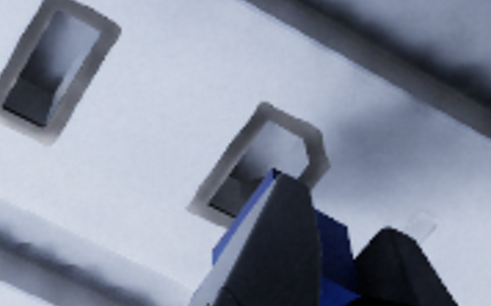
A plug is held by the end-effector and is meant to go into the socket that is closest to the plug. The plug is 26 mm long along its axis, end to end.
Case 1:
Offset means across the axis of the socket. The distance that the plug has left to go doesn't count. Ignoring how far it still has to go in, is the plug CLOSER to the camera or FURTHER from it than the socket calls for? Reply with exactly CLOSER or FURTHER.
CLOSER
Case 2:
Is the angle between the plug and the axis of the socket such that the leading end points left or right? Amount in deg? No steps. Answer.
2° left
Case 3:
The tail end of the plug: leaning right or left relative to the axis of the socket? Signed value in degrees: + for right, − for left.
2
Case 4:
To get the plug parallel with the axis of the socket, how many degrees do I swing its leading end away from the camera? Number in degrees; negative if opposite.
-3
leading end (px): [264, 221]
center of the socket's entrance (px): [263, 177]
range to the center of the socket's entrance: 17.7 cm
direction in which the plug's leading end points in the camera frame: [-0.01, -0.48, 0.88]
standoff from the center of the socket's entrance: 14.8 mm
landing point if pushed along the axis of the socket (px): [263, 166]
